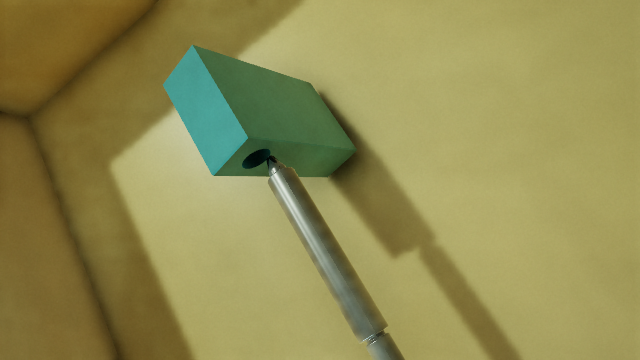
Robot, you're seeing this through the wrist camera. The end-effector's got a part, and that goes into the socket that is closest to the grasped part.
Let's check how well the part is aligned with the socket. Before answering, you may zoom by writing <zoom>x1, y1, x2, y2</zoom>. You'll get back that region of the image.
<zoom>220, 100, 360, 240</zoom>
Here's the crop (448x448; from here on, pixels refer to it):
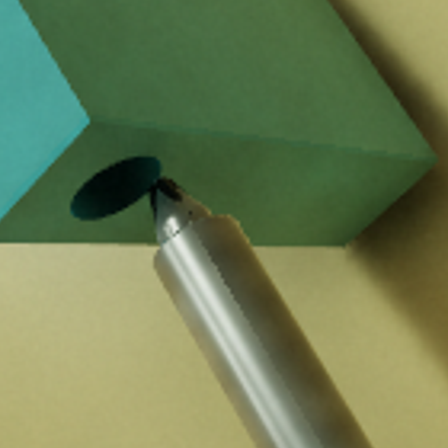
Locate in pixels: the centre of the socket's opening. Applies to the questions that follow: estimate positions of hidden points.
(116, 188)
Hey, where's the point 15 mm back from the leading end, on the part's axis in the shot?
(238, 316)
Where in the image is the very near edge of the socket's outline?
(103, 168)
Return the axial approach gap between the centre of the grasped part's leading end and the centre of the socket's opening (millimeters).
2.4 mm
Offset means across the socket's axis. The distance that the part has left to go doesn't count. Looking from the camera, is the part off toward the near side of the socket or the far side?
Near side
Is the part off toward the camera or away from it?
toward
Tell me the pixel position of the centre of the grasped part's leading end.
(156, 180)
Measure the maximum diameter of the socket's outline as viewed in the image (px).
103 px
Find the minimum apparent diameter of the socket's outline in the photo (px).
45 px
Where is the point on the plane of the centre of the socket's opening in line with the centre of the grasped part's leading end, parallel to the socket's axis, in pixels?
(144, 159)
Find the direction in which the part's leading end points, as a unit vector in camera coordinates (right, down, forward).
[-0.50, -0.79, 0.36]
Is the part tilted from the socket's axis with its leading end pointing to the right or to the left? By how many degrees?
Right, 1°
